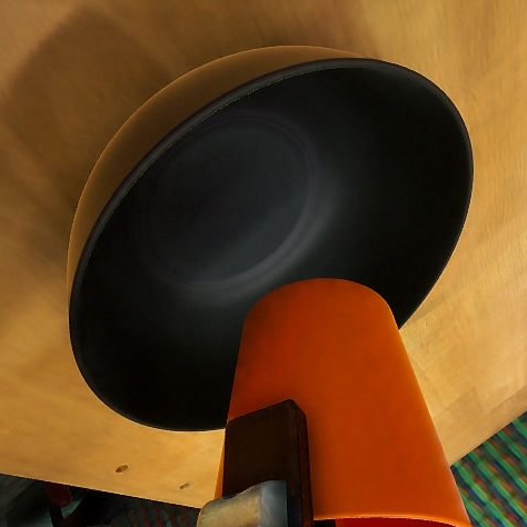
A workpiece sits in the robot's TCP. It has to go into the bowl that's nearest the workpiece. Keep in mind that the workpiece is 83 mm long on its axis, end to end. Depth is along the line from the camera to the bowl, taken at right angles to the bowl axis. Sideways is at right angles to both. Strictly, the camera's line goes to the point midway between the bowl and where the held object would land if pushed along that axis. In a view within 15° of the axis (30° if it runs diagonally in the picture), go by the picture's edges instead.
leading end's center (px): [316, 321]
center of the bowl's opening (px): [296, 295]
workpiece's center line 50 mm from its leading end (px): [328, 443]
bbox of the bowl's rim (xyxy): [76, 69, 468, 429]
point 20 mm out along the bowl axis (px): [322, 329]
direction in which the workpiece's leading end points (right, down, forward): [-0.04, -0.85, 0.53]
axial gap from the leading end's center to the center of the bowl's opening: 14 mm
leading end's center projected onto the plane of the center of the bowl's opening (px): [298, 298]
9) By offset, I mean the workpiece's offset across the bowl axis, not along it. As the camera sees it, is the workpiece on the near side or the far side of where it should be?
the far side
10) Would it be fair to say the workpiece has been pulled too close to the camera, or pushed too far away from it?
pushed
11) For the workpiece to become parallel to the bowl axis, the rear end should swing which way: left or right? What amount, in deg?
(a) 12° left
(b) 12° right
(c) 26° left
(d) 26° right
d
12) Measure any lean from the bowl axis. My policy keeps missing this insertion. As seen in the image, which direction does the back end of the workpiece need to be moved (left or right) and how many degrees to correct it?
Right, 26 degrees
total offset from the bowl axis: 2 mm
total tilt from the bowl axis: 27°
